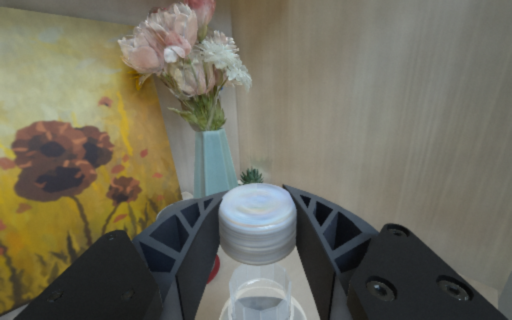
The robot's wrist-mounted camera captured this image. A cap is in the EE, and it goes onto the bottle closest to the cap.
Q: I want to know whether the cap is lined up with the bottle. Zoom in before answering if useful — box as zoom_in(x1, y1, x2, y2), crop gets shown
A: zoom_in(140, 110, 350, 320)
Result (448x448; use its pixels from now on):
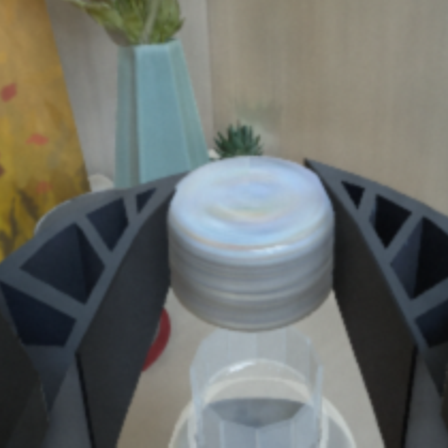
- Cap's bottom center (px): [252, 264]
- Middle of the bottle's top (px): [256, 367]
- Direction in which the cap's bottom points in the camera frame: [0.02, 0.92, 0.39]
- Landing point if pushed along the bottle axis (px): [255, 358]
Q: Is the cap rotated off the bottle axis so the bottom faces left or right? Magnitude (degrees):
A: Left, 1 degree
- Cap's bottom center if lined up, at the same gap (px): [252, 271]
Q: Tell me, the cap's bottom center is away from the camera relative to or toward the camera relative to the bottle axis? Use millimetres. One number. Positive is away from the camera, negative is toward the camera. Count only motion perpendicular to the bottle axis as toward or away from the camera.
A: 2.7
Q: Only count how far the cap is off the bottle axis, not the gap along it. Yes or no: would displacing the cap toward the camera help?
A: Yes
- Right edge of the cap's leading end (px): [334, 261]
